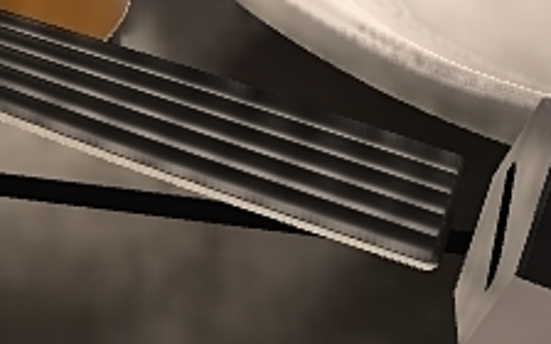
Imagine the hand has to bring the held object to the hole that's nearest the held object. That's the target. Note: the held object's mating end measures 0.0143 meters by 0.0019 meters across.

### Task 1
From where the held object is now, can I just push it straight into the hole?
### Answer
Not yet. Swing the held object's rear end 2.7 degrees up in the image and 6.0 degrees closer to the camera, pivoting on its leading end. Move the held object 1 mm up in the image and 1 mm closer to the camera. Then guide it straight in.
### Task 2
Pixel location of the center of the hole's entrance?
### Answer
(502, 220)
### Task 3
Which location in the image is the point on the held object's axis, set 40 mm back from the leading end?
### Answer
(50, 79)
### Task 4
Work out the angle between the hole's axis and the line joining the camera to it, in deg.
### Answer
77.9 degrees
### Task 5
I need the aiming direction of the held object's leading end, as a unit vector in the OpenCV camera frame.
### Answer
[0.95, 0.32, 0.06]
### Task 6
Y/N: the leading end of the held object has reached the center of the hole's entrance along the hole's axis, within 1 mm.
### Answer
No
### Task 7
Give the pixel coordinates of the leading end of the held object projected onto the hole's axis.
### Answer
(460, 203)
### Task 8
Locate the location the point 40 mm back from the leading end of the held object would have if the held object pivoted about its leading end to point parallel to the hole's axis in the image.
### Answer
(45, 56)
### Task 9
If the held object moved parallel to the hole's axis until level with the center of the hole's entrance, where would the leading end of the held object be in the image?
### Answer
(496, 228)
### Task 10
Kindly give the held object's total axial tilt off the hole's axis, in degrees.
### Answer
6.6 degrees
